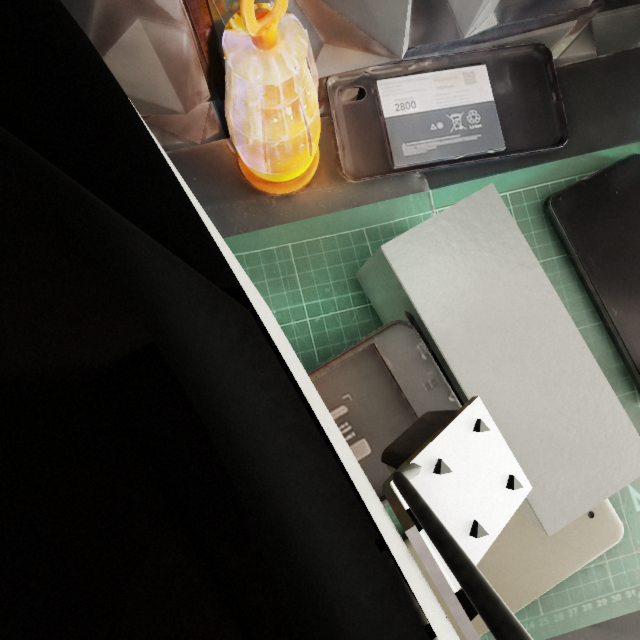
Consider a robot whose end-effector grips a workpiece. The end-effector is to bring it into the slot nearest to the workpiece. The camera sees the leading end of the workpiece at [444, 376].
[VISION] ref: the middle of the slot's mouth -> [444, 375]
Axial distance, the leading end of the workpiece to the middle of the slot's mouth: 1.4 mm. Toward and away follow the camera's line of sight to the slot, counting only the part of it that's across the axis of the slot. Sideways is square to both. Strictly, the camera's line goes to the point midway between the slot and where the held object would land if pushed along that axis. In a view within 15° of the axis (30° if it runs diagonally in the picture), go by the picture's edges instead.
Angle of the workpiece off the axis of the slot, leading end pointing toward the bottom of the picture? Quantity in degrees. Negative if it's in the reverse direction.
-1

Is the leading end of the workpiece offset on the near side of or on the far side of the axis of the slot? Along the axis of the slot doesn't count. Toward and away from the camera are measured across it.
Near side

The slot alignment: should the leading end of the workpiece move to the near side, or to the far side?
Far side

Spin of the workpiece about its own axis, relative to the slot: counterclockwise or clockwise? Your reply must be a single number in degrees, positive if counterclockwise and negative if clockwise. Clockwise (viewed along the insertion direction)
1

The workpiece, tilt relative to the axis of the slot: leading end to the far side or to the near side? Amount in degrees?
0 degrees

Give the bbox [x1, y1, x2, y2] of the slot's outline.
[404, 312, 483, 440]

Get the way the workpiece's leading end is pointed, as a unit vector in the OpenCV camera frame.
[0.86, -0.51, 0.08]

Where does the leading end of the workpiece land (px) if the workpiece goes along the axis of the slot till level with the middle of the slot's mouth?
[447, 374]

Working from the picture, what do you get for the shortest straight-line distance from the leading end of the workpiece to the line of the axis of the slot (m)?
0.005
